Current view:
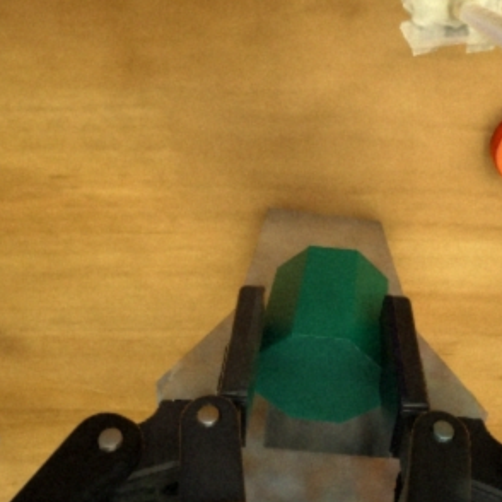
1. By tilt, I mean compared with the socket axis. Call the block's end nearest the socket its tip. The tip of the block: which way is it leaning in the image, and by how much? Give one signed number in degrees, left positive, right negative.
-7°

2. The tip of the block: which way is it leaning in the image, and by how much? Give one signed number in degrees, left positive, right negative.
-7°

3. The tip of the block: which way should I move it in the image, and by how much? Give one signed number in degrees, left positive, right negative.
7°

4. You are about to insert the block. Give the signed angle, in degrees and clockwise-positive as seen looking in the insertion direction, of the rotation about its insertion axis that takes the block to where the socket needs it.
-6°

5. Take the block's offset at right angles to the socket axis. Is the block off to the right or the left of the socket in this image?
The left

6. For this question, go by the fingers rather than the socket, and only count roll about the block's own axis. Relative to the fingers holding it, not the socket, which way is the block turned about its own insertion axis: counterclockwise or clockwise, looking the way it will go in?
Clockwise
